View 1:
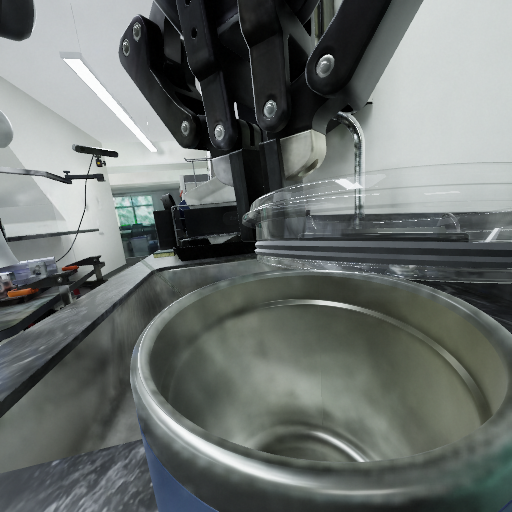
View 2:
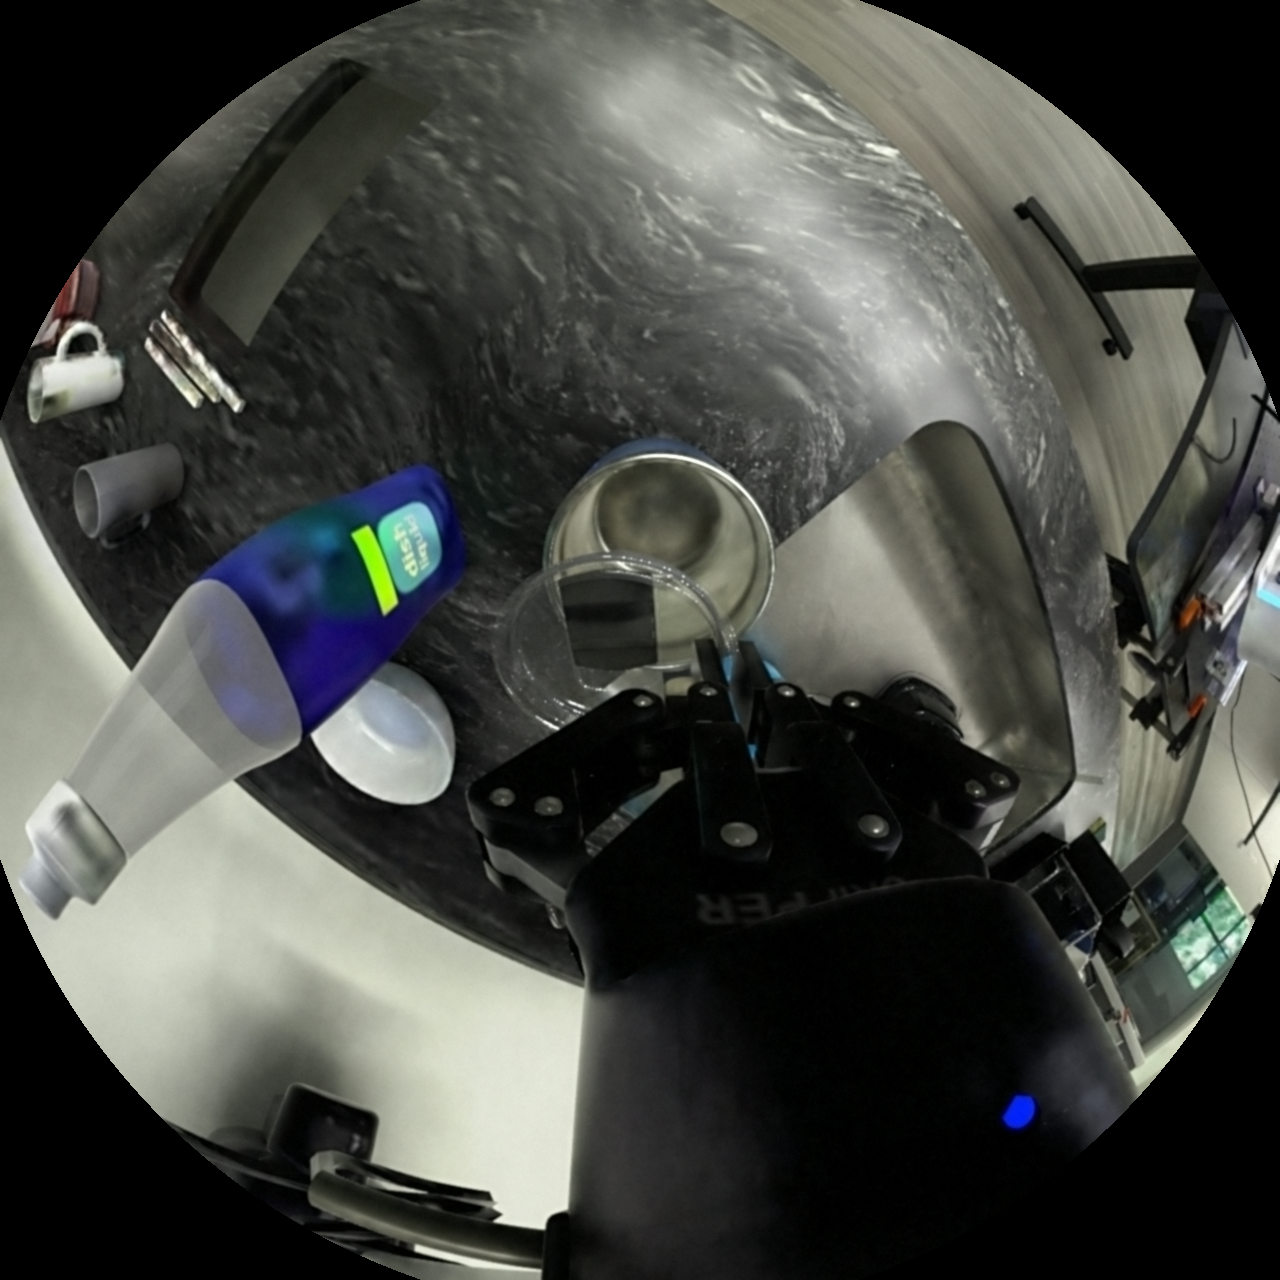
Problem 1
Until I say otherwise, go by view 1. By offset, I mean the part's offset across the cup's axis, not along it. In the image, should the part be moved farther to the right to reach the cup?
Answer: No

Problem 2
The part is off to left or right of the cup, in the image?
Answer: Right

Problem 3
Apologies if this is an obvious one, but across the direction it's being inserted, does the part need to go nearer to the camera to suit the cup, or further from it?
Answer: nearer

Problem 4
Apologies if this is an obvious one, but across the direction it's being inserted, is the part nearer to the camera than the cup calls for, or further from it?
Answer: further

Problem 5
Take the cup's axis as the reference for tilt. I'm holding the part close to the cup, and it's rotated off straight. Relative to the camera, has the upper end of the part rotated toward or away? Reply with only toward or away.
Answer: away

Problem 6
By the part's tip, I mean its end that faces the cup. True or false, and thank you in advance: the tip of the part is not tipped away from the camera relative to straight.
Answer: True

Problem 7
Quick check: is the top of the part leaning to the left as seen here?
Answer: No.
